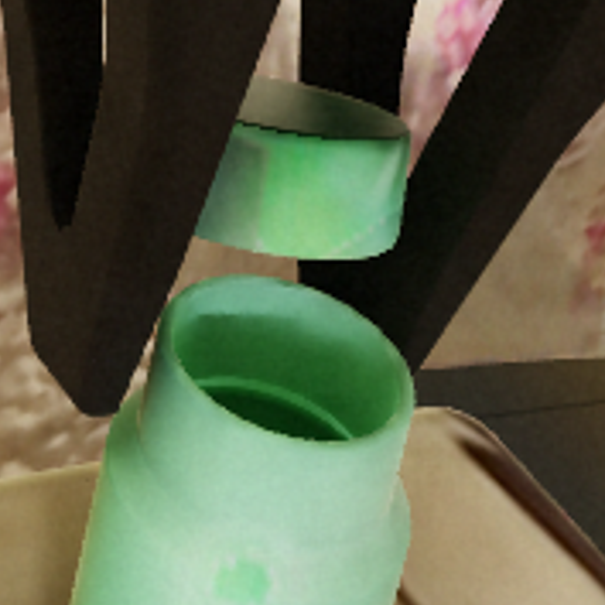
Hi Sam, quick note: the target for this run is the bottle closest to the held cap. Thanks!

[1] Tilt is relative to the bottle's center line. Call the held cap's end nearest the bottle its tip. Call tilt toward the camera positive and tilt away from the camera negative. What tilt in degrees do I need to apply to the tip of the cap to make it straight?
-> -15°
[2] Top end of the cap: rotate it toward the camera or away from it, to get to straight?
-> Toward
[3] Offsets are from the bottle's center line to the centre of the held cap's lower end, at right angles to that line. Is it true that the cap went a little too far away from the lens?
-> Yes
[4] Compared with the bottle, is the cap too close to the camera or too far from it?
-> Too far
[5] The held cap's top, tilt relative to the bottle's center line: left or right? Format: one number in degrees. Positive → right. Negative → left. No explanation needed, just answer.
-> -5
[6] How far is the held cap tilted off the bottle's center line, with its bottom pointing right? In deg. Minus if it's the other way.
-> +5
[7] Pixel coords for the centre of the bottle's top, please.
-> x=286, y=352
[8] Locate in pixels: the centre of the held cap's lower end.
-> x=250, y=209
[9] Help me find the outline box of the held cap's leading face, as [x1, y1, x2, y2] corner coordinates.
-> [106, 166, 397, 262]
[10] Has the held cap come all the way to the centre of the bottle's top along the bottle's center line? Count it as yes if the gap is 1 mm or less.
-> no
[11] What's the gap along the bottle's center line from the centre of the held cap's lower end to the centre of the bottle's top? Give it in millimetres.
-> 8.3 mm
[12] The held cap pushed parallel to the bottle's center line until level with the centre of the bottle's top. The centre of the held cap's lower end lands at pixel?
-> x=233, y=284
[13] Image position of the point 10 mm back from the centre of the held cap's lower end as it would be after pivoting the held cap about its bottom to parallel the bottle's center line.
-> x=271, y=118
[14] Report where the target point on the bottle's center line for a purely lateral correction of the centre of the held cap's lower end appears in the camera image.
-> x=304, y=272
